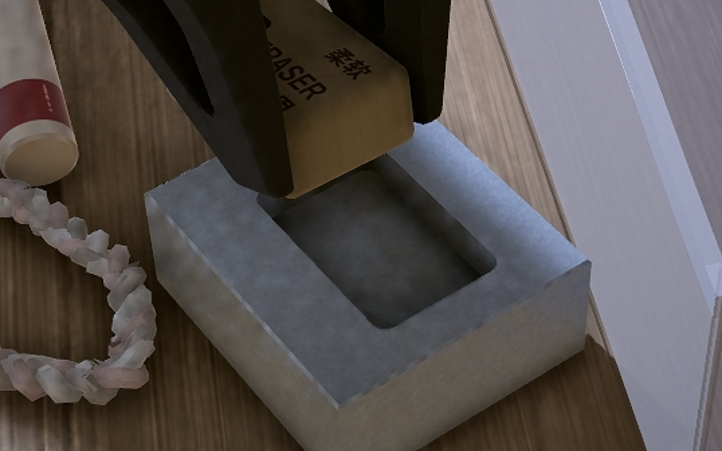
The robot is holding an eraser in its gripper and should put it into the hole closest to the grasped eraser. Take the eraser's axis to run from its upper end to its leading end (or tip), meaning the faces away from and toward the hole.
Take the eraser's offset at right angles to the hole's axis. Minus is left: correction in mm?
13.3 mm
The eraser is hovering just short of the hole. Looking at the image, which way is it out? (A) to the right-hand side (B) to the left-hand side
B
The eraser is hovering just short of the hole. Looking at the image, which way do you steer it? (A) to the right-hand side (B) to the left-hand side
A
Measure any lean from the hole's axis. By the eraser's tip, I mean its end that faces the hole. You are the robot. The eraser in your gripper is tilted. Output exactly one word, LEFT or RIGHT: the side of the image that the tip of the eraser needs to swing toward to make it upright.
LEFT
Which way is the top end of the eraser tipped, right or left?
It's tipped left.
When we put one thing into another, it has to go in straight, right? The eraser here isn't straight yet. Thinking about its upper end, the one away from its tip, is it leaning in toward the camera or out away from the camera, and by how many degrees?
Out away from the camera, 7 degrees.
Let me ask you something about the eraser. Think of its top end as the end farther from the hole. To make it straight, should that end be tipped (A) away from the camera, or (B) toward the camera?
B
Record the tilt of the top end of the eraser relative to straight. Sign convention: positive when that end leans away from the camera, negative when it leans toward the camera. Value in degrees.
7°
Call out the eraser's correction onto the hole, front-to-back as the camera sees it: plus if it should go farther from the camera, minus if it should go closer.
+7.7 mm
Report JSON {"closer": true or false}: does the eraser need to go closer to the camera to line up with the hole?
{"closer": false}
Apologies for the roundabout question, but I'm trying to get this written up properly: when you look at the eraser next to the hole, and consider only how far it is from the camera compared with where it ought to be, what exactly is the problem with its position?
It's too close to the camera
